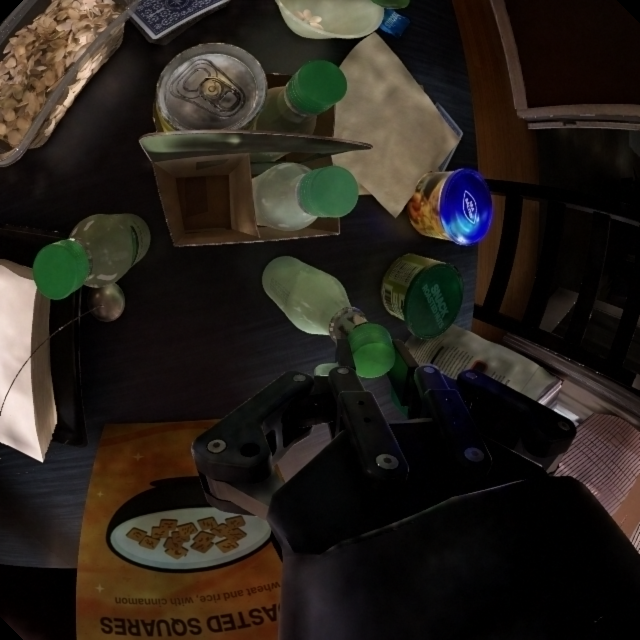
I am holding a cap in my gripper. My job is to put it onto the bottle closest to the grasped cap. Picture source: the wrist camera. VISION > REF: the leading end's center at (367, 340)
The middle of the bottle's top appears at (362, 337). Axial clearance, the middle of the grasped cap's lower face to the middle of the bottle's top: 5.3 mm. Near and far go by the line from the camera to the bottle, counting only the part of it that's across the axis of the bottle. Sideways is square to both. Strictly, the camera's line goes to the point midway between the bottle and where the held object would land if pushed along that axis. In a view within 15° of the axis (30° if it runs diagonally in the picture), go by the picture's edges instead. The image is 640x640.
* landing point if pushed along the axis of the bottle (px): (363, 337)
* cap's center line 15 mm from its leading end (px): (372, 357)
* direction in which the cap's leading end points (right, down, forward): [-0.03, -0.53, 0.85]

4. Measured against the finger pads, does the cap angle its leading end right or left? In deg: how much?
left, 1°

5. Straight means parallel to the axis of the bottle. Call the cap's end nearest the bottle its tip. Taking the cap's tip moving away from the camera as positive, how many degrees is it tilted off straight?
10°

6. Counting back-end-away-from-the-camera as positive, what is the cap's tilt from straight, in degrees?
-10 degrees
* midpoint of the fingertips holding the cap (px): (367, 354)

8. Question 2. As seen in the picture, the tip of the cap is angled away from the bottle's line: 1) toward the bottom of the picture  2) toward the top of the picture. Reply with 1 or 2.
2

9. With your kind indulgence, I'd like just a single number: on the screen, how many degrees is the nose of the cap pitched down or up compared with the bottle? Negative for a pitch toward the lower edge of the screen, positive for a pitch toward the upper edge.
+22°
